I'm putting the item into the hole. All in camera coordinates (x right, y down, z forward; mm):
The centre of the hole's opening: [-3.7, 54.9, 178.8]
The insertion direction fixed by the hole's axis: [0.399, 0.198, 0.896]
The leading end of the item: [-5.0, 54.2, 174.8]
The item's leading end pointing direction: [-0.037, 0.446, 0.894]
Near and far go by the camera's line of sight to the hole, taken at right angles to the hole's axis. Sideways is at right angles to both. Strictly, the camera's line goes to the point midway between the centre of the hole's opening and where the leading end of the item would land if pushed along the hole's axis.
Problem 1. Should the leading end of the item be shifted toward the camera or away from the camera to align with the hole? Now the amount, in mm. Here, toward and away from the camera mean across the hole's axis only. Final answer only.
0 mm

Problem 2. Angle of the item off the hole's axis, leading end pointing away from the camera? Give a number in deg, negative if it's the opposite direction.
28

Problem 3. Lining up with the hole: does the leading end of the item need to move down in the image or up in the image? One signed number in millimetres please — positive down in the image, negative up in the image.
0

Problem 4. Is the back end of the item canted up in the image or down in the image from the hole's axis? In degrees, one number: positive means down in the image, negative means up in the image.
-9
